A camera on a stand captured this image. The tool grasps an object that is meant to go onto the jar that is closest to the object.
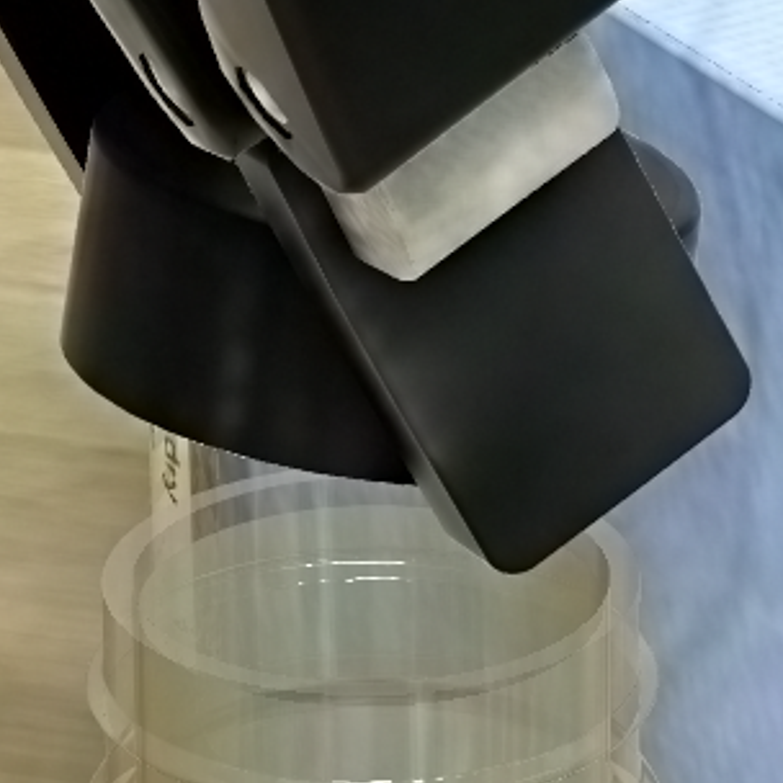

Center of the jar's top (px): (370, 576)
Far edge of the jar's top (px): (369, 464)
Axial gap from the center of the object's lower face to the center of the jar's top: 14.5 mm
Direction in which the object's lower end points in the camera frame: [-0.13, 0.94, 0.31]
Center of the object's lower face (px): (367, 379)
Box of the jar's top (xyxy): [102, 465, 638, 693]
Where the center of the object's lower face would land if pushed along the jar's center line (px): (369, 576)
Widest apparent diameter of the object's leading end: 619 px
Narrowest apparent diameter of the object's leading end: 198 px

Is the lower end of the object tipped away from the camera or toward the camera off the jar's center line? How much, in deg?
5 degrees toward
